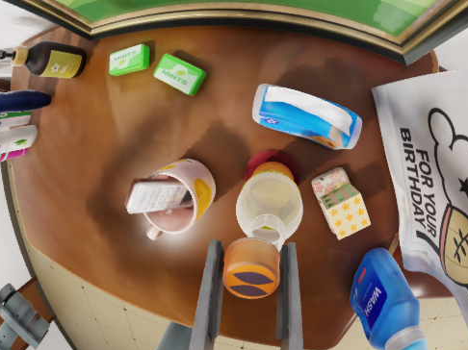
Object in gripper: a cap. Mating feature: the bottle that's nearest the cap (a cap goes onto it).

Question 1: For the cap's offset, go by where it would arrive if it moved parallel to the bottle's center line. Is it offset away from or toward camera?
Toward

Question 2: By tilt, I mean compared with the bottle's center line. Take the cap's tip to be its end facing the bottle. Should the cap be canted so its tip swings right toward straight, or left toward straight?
Right

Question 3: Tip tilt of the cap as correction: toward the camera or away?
As correction, the tip should be tilted 5.6° away from the camera.

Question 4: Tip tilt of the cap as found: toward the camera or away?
As found, the tip is tilted 5.6° toward the camera.

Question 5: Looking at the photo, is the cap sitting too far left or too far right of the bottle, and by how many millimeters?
Too far left, 7 mm

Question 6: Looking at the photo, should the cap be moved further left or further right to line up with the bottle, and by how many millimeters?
Further right, 7 mm
